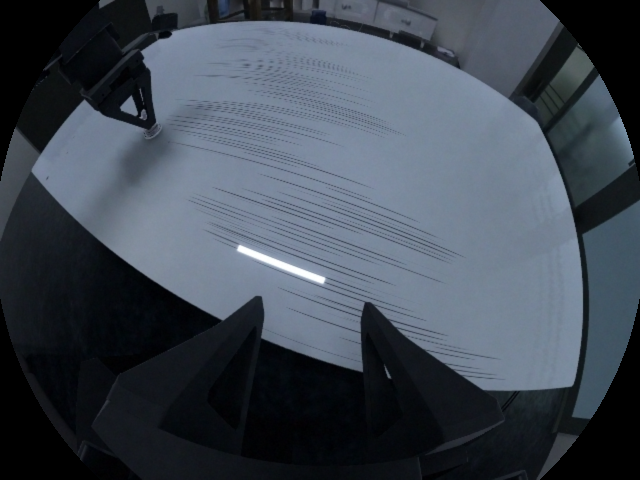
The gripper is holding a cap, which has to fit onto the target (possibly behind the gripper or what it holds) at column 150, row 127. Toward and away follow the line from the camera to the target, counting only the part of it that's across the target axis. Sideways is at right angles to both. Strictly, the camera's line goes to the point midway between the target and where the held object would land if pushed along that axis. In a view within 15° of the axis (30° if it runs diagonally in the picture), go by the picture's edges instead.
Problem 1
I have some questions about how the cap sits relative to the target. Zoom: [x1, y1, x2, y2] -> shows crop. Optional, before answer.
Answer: [100, 60, 200, 160]
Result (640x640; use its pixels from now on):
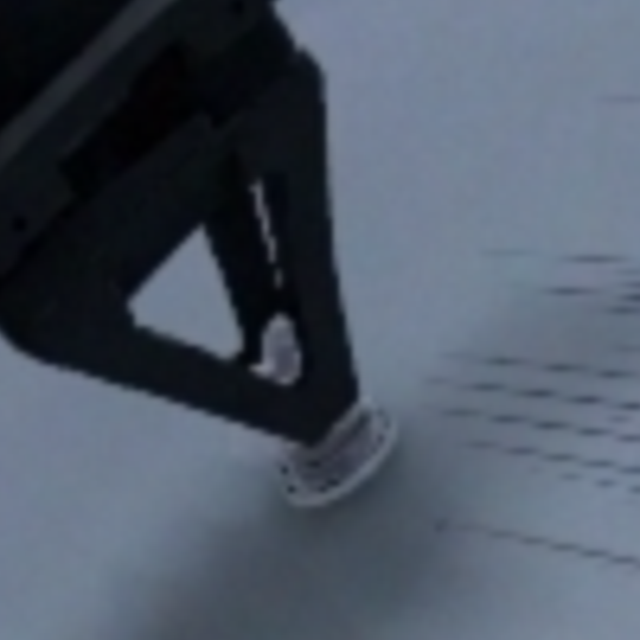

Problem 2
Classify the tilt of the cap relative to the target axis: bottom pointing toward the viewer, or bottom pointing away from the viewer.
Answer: toward

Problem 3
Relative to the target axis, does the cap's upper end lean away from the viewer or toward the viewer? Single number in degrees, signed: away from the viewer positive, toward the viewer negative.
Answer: +8

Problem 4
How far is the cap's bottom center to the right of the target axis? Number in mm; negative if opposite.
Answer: -4

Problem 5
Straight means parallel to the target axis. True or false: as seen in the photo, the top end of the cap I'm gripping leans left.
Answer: False

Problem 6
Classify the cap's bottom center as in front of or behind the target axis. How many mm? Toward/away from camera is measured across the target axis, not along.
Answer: Can't tell exactly from this view: somewhere between 19 mm in front and 5 mm in front. A closer look or another angle would help.
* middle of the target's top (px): [323, 433]
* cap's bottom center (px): [295, 426]
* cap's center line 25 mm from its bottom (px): [279, 317]
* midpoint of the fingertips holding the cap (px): [308, 408]
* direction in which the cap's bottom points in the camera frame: [-0.22, 0.63, 0.74]
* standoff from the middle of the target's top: 14 mm
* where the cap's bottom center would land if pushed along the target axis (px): [323, 471]
